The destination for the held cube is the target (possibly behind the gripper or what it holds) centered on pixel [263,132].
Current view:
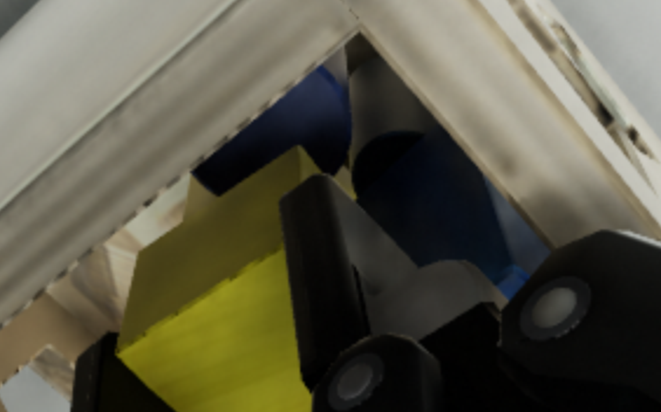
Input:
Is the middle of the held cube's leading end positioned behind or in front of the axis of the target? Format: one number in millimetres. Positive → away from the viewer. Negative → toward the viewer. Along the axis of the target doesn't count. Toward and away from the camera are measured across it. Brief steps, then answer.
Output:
Leading end at [275, 270], target at [263, 132]
Gap along the axis ≈ 26.7 mm
Pushed straight on, it lands at [277, 189]
Its miss has a component of 55.7 px away from the viewer
Scale that way ≈ 5.51 px/mm
Offset = 55.7 / 5.51 = 10.1 mm
Final answer: 10.1
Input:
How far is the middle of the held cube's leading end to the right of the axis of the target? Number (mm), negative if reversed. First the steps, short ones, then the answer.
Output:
Leading end at [275, 270], target at [263, 132]
Gap along the axis ≈ 26.7 mm
Pushed straight on, it lands at [277, 189]
Its miss has a component of 17.3 px to the right
Scale that way ≈ 6.07 px/mm
Offset = 17.3 / 6.07 = 2.9 mm
Final answer: 2.9
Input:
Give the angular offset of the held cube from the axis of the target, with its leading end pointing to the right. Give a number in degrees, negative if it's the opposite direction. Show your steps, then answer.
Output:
Leading end at [275, 270]
20 mm back along its center line: [274, 344]
If it were straight, that would be at [272, 347]
The difference has a component of 2.1 px to the right
At about 7.6 px/mm, that's 2.1 / 7.6 = 0.3 mm
Its rear end leans asin(0.3 / 20) = 1° that way, so its leading end points to the left
Final answer: -1
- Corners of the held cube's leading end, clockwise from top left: [136, 251], [298, 141], [414, 289], [254, 384]
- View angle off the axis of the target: 24°
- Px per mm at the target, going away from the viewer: 5.7
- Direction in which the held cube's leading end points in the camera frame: [0.06, -0.49, 0.87]
